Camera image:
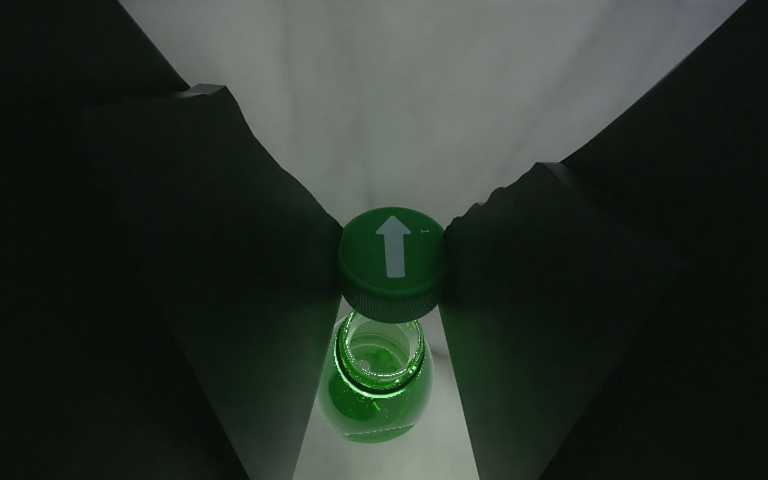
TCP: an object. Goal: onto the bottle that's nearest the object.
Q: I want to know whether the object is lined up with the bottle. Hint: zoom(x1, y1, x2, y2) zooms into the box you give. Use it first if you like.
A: zoom(270, 210, 500, 440)
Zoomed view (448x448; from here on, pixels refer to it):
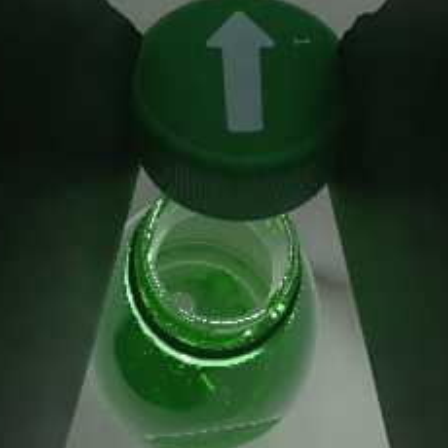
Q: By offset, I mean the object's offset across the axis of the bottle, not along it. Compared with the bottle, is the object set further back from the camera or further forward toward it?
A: Further back
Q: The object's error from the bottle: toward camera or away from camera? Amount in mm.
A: Away from camera, 11.8 mm.
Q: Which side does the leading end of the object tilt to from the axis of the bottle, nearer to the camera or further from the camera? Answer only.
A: Nearer
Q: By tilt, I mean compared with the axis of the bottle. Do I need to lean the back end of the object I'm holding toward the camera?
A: Yes.
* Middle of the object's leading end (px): (238, 124)
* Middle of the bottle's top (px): (221, 244)
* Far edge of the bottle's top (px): (239, 172)
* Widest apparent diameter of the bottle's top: 159 px
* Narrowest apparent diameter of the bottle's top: 153 px
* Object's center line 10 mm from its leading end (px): (241, 80)
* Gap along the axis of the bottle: 19.1 mm
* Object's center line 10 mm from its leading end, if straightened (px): (246, 91)
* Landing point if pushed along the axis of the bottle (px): (227, 173)
